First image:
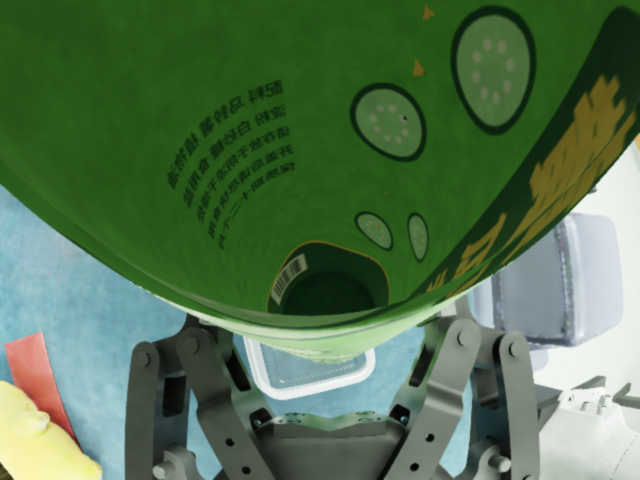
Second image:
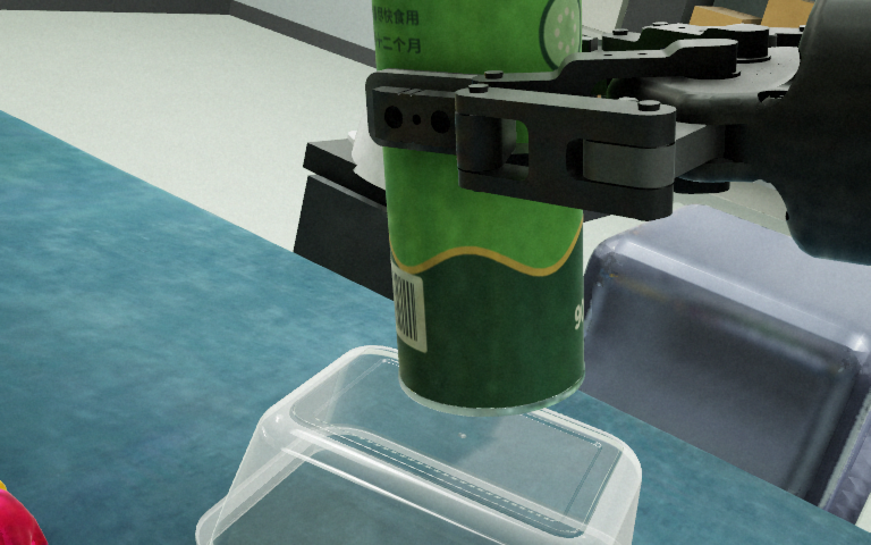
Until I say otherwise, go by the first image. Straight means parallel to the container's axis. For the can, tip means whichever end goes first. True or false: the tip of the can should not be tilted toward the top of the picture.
False
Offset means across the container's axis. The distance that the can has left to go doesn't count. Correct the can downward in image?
Yes
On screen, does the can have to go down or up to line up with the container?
Down
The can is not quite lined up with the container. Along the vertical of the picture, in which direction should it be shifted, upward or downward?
Downward
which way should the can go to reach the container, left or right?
left
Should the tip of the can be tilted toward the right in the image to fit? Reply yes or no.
no
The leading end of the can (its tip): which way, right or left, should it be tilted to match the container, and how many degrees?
Left, 8.5°
